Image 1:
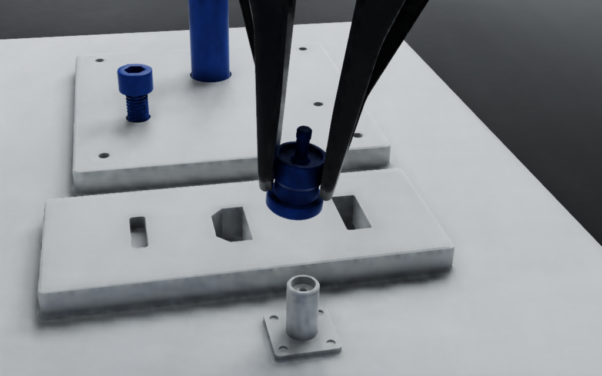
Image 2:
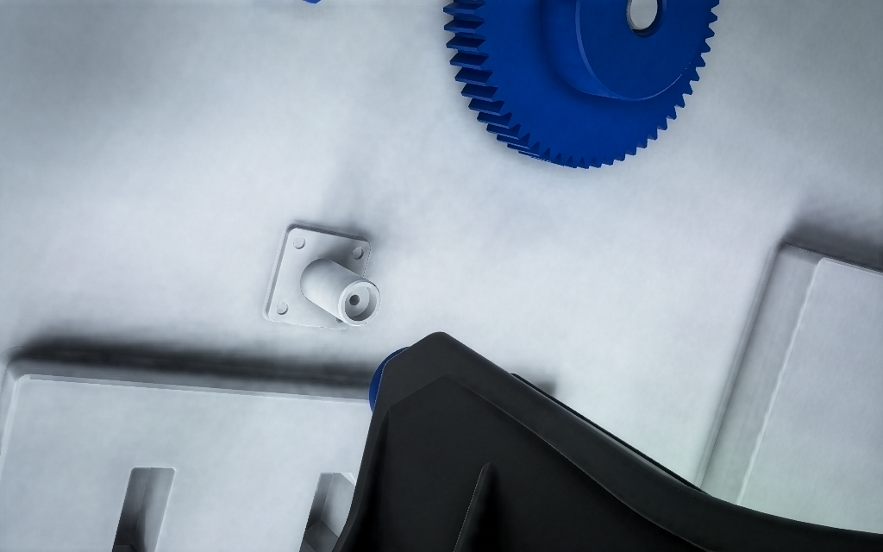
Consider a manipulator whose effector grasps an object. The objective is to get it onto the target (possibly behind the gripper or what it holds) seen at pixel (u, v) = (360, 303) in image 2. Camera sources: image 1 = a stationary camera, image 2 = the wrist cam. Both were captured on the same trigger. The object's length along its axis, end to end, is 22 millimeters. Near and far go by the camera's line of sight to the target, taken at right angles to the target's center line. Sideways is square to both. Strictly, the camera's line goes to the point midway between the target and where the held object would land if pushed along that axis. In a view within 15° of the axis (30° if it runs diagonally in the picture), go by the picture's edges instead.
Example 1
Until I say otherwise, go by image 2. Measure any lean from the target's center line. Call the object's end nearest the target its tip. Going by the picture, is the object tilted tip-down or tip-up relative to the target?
tip-down

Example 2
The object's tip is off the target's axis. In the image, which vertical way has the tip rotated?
Down

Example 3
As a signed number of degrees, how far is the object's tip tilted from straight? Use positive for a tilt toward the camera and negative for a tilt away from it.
-6°

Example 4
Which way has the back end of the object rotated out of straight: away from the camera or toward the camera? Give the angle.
Toward the camera, 6°

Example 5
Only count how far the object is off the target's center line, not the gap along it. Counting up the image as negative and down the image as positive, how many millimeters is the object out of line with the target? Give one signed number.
+7.7 mm
